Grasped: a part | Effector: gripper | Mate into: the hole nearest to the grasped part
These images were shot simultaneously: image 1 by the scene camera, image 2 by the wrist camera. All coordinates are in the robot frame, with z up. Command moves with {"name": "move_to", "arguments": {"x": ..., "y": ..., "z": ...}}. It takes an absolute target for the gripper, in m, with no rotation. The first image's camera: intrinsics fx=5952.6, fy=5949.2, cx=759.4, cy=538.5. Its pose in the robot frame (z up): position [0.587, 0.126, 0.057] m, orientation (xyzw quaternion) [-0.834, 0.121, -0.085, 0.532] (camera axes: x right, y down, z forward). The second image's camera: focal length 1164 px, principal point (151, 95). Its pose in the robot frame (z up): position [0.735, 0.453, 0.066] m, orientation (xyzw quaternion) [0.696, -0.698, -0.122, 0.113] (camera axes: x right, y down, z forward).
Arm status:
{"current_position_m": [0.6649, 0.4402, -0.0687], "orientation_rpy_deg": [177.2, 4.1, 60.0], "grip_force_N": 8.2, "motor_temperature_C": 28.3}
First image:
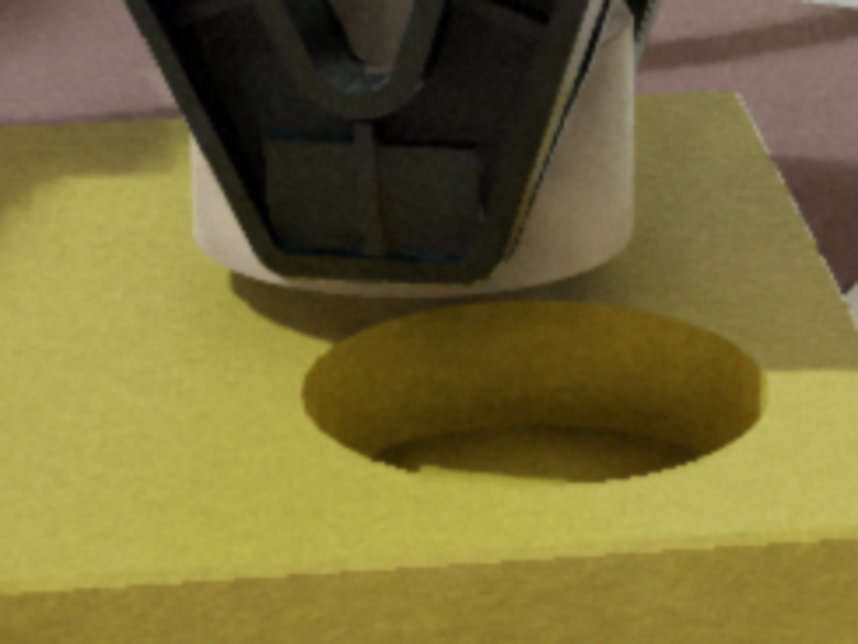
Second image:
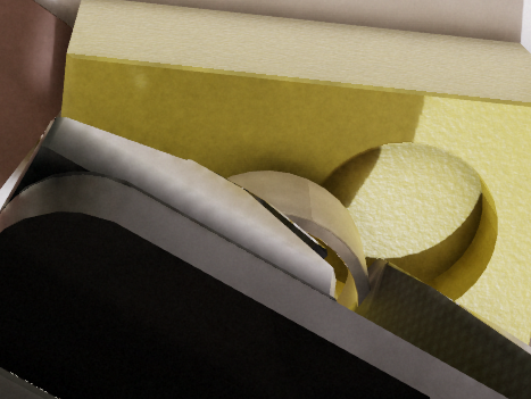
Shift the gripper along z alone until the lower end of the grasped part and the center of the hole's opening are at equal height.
{"name": "move_to", "arguments": {"x": 0.6649, "y": 0.4402, "z": -0.0716}}
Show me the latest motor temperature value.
28.3 C
